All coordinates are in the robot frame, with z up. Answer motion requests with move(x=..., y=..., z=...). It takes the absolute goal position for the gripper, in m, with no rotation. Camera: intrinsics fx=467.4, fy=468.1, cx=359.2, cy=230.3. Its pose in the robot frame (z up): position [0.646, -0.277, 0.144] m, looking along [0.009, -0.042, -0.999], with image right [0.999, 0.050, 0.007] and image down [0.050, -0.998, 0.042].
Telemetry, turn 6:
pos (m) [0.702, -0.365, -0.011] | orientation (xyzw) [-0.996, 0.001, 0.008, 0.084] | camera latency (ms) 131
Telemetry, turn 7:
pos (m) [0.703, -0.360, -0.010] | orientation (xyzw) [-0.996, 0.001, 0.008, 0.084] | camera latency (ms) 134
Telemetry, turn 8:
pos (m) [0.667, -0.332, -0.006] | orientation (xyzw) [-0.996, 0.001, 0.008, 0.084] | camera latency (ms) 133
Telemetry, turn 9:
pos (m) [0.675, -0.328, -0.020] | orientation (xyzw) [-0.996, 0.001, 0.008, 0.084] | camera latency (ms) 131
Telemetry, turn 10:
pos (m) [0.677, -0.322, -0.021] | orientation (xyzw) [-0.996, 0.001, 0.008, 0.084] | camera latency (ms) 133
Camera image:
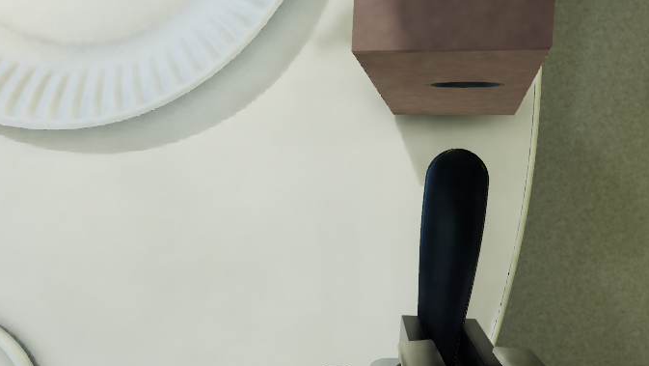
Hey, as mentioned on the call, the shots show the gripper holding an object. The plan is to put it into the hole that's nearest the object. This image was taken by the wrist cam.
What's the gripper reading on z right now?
-0.021
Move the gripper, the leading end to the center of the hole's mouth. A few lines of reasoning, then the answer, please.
Now at [0.677, -0.322, -0.021]
Move by [0.003, 0.023, -0.010]
x: 0.677 + 0.003 = 0.680
y: -0.322 + 0.023 = -0.299
z: -0.021 - 0.010 = -0.031
Final answer: move(x=0.680, y=-0.299, z=-0.031)
